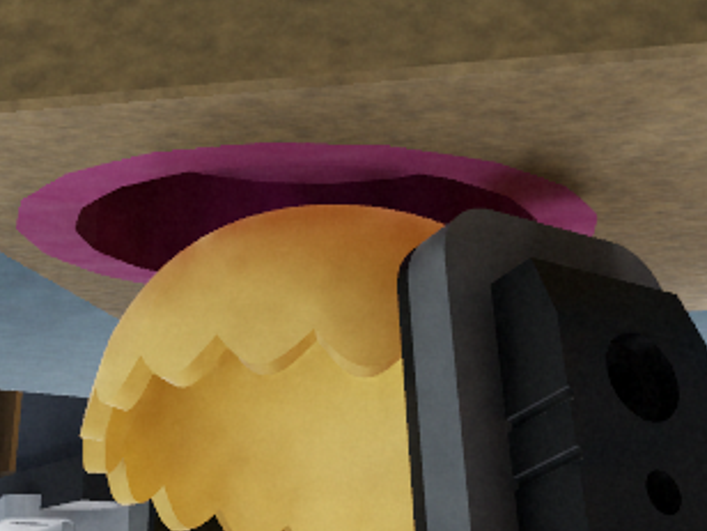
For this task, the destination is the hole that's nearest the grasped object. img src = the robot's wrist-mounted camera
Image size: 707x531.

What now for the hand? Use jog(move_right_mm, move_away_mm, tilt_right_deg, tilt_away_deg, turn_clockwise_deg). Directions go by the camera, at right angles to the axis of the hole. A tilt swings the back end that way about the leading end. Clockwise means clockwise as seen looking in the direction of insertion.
jog(-4.6, 0.2, 4, 15, 0)
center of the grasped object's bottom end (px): (352, 272)
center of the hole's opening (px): (306, 235)
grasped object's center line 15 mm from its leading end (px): (343, 420)
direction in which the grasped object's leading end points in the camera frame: [0.08, -0.76, 0.65]
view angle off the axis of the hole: 75.0°
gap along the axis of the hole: 3.7 mm
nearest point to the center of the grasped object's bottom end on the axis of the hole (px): (305, 272)
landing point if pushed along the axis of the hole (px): (352, 234)
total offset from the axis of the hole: 4.6 mm
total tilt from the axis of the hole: 15.6°
